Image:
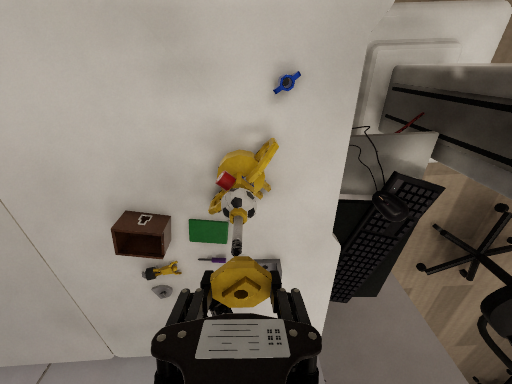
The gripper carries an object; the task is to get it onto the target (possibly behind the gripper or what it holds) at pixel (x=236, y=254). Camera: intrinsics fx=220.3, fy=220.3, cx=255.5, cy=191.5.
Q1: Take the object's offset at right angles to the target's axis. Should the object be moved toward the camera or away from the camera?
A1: toward the camera

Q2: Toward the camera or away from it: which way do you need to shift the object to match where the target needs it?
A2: Toward

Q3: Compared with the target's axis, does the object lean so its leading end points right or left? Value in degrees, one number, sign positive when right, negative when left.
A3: 0
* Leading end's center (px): (241, 267)
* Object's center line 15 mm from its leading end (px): (241, 281)
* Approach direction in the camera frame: [-0.03, -0.51, 0.86]
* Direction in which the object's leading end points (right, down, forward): [-0.04, -0.49, 0.87]
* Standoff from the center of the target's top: 0.0124 m
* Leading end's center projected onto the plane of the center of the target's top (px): (242, 256)
